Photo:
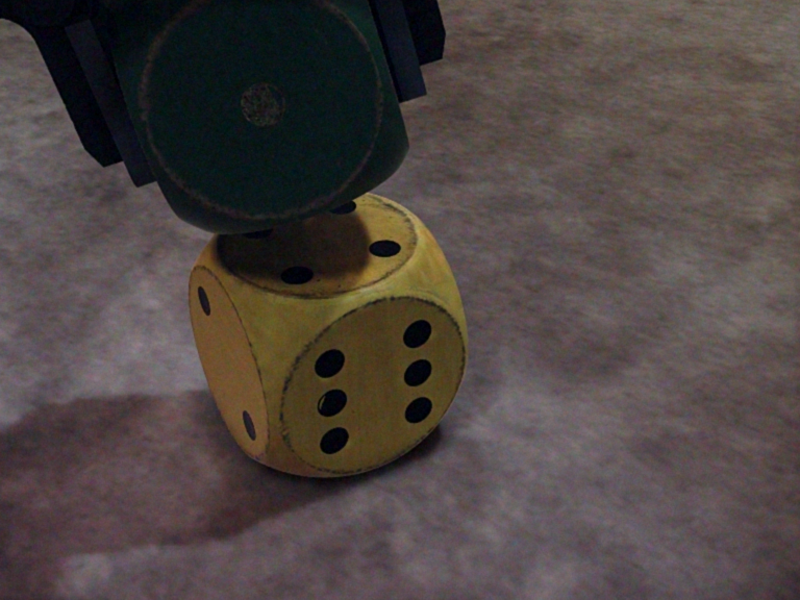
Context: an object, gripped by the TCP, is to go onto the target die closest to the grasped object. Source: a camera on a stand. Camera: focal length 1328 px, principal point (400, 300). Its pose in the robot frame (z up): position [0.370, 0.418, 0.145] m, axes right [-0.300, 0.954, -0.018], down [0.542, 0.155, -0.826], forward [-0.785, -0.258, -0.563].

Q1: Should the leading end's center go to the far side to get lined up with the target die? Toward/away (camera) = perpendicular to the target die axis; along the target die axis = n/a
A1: Yes

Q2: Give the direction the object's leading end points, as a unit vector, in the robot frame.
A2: [0.10, 0.31, -0.94]

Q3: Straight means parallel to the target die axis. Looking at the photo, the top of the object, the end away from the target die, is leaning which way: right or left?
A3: left

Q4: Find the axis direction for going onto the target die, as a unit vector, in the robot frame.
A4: [0.00, 0.00, -1.00]

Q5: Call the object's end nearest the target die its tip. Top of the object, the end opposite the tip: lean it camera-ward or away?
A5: Camera-ward

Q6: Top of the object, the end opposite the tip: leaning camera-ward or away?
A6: Away
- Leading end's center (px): (300, 188)
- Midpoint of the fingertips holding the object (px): (273, 108)
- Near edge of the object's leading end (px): (294, 225)
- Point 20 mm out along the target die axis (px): (315, 158)
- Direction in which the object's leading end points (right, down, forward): [0.29, 0.88, 0.37]
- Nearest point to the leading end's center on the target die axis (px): (316, 182)
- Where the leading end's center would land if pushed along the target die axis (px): (304, 245)
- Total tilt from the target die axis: 19°
